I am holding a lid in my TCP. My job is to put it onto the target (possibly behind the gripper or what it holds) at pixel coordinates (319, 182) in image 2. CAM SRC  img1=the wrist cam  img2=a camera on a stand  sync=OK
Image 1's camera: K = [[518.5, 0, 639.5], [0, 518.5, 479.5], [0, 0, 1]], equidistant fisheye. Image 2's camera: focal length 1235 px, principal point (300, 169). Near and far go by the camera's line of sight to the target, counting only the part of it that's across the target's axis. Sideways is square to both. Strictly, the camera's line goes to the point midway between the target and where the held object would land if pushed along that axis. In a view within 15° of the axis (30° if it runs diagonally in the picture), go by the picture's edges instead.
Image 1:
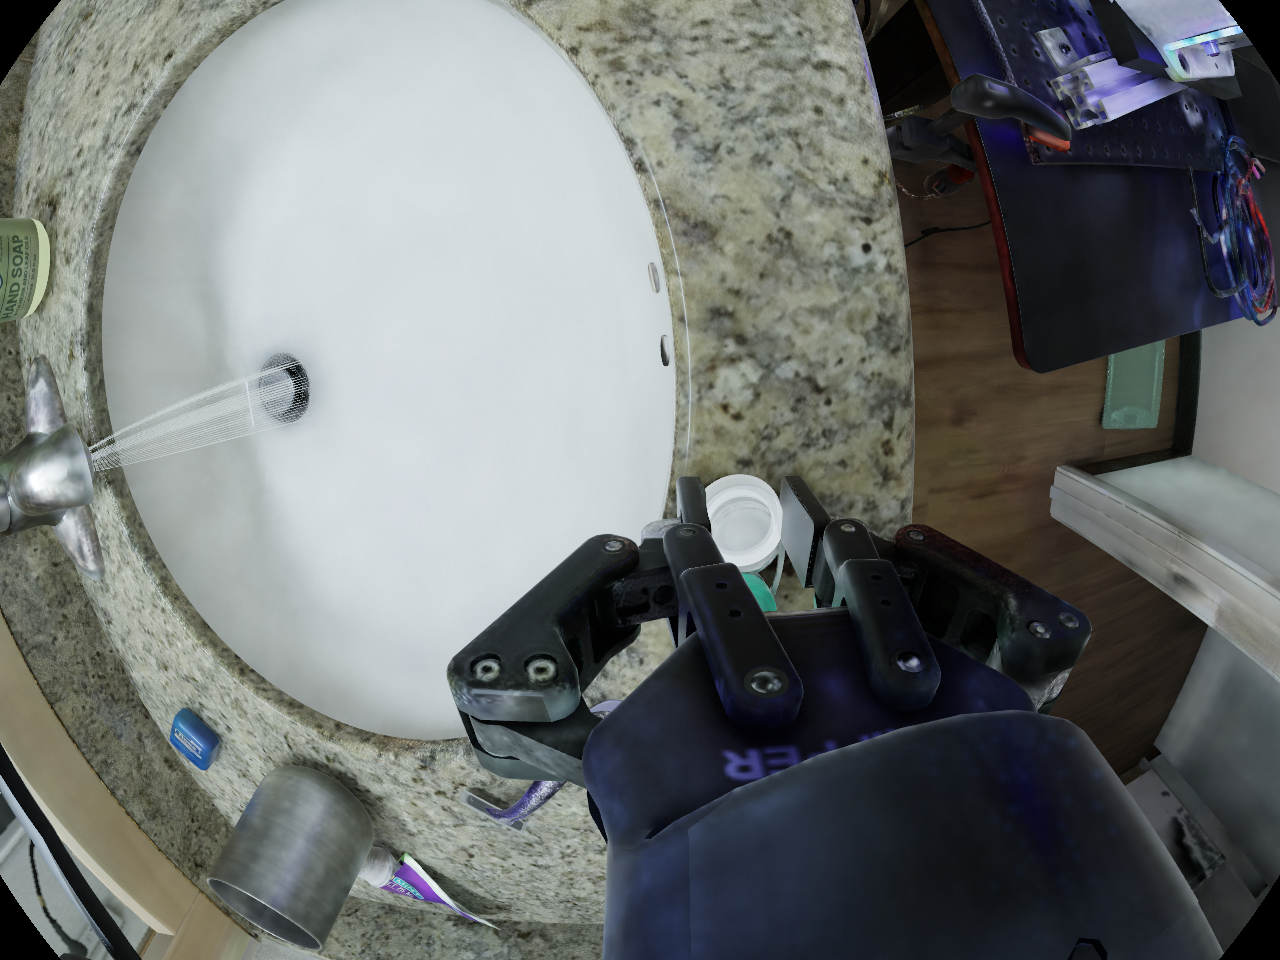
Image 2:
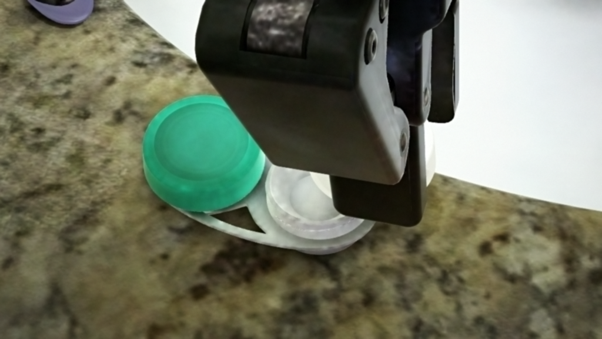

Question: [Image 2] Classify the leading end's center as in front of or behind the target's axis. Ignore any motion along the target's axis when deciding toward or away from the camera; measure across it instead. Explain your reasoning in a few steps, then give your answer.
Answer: Image 2: leading end at (371, 160), target at (319, 182)
Image 1: leading end at (737, 517), target at (746, 540)
Let g be the gap along the axis, d the offset away from image 2's camera, and s the offset to the right in image 2
s ≈ 13.1 mm
In image 2 it looks 5.3 mm out along the axis: 0.64 g + 0.77 d - 0.03 s = 5.3
In image 1 it looks 0.3 mm across the axis (right is positive): -0.99 d + 0.17 s = 0.3
Solving: g = 6.6 mm, d = 1.9 mm
Final answer: Behind

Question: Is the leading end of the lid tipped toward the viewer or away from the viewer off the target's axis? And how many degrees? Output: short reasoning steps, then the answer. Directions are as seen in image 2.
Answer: Leading end at (371, 160)
10 mm back along its center line: (372, 133)
If it were straight, that would be at (372, 133)
The difference has a component of 0.1 px away from the viewer
At about 3.07 px/mm, that's 0.1 / 3.07 = 0.0 mm
Its back end leans asin(0.0 / 10) = 0° that way
Final answer: 0°
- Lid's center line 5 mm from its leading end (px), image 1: (739, 523)
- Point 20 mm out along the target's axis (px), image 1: (757, 565)
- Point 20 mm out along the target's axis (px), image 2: (318, 129)
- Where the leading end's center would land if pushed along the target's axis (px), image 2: (371, 177)
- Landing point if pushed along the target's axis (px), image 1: (733, 510)
